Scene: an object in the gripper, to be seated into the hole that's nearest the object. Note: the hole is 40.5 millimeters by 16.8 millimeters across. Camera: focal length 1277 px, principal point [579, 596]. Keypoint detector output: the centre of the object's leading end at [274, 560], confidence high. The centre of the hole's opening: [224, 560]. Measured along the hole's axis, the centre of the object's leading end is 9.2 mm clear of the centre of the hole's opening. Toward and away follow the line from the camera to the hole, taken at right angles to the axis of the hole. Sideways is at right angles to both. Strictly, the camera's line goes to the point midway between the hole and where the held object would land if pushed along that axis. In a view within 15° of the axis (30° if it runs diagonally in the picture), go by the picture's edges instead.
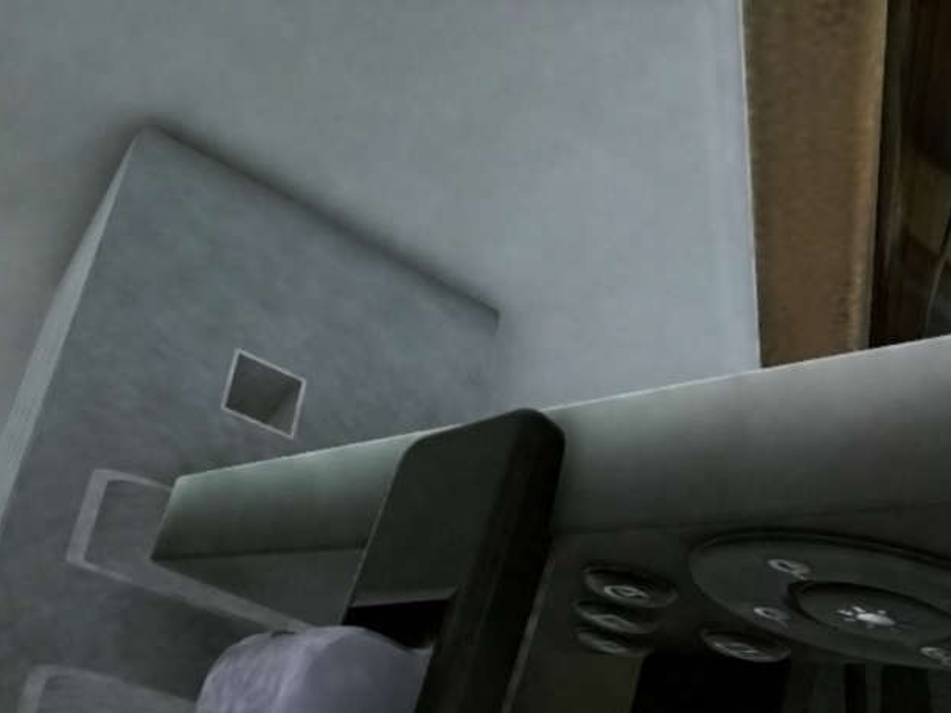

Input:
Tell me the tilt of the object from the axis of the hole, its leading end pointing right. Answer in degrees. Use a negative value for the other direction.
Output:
-18.2
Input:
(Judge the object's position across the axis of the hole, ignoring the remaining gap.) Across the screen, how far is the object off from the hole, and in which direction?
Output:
5.5 mm to the right
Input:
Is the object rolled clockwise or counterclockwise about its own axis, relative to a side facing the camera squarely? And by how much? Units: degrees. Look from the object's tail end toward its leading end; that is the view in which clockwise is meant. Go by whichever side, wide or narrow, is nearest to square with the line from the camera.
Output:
clockwise, 24.0 degrees
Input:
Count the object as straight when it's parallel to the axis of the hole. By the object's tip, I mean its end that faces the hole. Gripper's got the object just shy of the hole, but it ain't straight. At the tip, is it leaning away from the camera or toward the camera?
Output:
Away
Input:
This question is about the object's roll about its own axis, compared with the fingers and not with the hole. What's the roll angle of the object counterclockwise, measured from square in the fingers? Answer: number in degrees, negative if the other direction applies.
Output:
6.5
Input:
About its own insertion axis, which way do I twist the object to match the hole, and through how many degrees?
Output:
Clockwise, through 2.4 degrees.
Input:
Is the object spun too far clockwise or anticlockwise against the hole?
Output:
anticlockwise
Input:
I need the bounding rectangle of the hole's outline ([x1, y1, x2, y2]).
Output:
[82, 468, 347, 648]
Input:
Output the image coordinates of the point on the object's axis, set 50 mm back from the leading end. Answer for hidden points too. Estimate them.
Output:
[470, 548]
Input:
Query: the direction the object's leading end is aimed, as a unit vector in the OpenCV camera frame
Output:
[-0.67, 0.01, 0.74]
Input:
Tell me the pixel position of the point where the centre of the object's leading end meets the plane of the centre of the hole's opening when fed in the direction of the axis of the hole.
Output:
[251, 583]
